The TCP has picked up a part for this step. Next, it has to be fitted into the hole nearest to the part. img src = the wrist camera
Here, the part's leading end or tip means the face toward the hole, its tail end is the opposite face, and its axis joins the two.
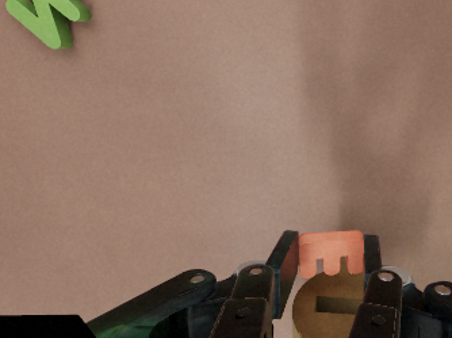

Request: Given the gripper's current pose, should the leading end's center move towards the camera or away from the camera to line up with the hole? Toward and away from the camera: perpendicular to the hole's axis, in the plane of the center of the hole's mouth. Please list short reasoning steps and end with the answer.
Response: Leading end at [331, 270], hole at [349, 306]
Gap along the axis ≈ 12.6 mm
Pushed straight in, it lands at [330, 290]
Its miss has a component of 13.7 px away from the camera
Scale that way ≈ 1.55 px/mm
Offset = 13.7 / 1.55 = 8.8 mm
So: Towards
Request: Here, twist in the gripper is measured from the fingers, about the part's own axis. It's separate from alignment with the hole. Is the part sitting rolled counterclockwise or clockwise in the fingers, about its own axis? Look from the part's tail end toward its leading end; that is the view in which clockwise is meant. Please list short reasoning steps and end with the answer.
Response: Across its leading end, its midline runs from [301, 273] to [360, 268]
Square in the fingers, that would run from [301, 268] to [360, 272]
So it's rolled about 11° counterclockwise
So: Counterclockwise
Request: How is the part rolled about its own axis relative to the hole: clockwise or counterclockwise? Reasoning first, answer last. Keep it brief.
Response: Across its leading end, its midline runs from [301, 273] to [360, 268]
Matched to the hole, that would run from [301, 269] to [360, 272]
So it's rolled about 11° counterclockwise
So: Counterclockwise
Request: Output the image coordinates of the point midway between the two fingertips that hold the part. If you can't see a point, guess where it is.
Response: [333, 253]
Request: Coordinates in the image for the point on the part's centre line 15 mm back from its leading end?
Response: [332, 245]
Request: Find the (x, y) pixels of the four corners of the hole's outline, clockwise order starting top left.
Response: [316, 295], [383, 300], [385, 316], [314, 311]
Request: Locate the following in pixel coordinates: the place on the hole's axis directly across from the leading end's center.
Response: [351, 285]
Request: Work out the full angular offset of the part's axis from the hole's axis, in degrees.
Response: 1
